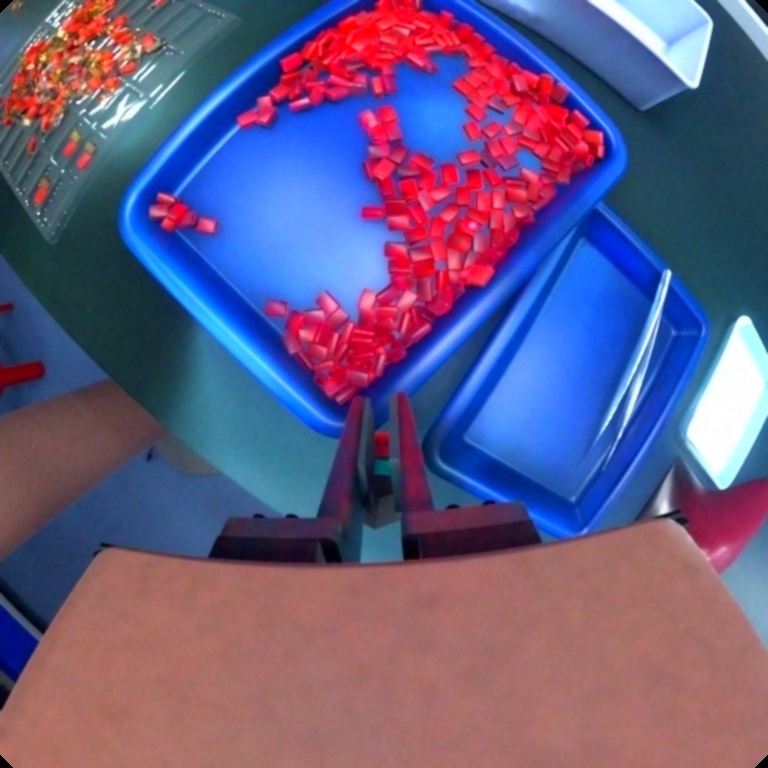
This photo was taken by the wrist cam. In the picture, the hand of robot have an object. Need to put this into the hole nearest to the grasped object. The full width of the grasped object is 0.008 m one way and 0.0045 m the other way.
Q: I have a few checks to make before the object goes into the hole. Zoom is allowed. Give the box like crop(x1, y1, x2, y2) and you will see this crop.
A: crop(320, 410, 420, 510)
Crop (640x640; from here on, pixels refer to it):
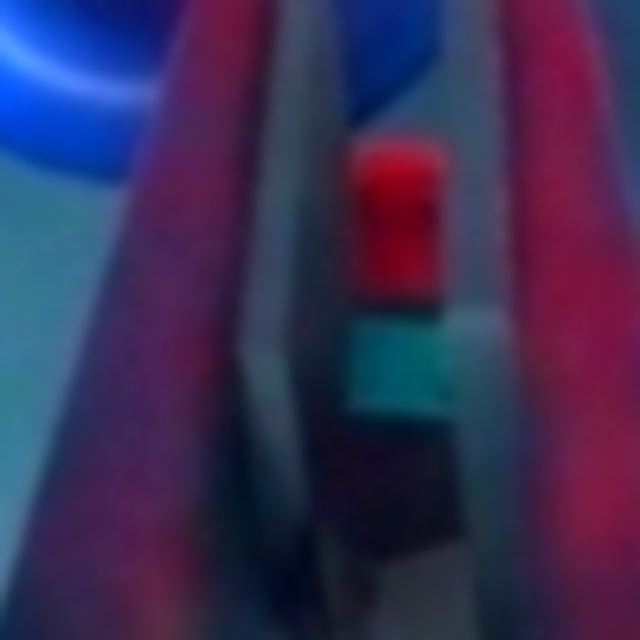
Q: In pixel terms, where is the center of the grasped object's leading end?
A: (403, 269)
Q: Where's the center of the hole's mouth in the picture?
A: (383, 365)
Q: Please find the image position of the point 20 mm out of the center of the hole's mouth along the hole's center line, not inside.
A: (415, 132)
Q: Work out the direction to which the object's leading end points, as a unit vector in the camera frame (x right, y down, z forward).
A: [-0.10, 0.71, 0.70]
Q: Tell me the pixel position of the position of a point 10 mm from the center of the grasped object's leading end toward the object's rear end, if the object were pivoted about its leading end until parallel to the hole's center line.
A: (419, 149)
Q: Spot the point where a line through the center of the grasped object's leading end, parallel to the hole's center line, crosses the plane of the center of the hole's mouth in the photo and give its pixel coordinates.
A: (389, 364)
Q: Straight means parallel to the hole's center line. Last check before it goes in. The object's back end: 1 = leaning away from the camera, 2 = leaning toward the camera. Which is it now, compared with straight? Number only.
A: 2
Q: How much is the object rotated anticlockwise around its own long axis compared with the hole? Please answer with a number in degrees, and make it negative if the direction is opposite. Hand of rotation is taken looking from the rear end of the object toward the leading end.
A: +3
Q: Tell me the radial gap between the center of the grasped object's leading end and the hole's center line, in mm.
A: 0.5 mm
